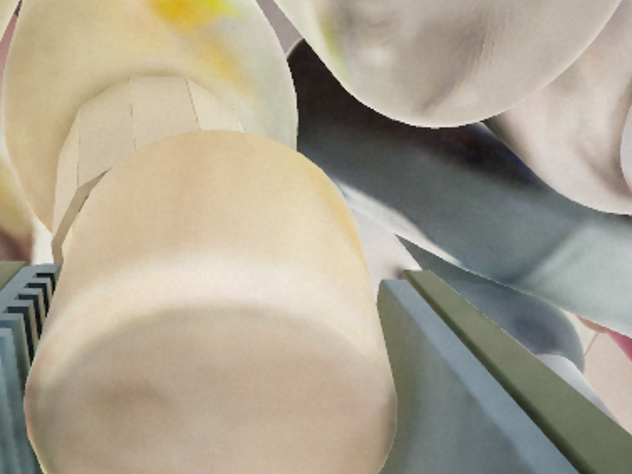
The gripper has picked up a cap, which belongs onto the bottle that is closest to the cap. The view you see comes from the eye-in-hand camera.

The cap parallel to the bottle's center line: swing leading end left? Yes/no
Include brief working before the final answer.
Leading end at (217, 278)
30 mm back along its center line: (217, 432)
If it were straight, that would be at (253, 433)
The difference has a component of 35.6 px left
At about 9.43 px/mm, that's 35.6 / 9.43 = 3.8 mm
Its tail end leans asin(3.8 / 30) = 7° that way, so its leading end points right
Final answer: yes

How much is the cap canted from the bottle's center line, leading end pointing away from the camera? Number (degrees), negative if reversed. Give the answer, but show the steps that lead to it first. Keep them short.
Leading end at (217, 278)
30 mm back along its center line: (217, 432)
If it were straight, that would be at (253, 433)
The difference has a component of 5.2 px toward the camera
At about 6.52 px/mm, that's 5.2 / 6.52 = 0.8 mm
Its tail end leans asin(0.8 / 30) = 2° that way, so its leading end points away from the camera
Final answer: 2
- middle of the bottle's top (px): (172, 269)
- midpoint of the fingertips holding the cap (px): (216, 360)
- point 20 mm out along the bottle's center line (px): (185, 357)
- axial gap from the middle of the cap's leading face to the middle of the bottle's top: 5.4 mm
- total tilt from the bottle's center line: 7°
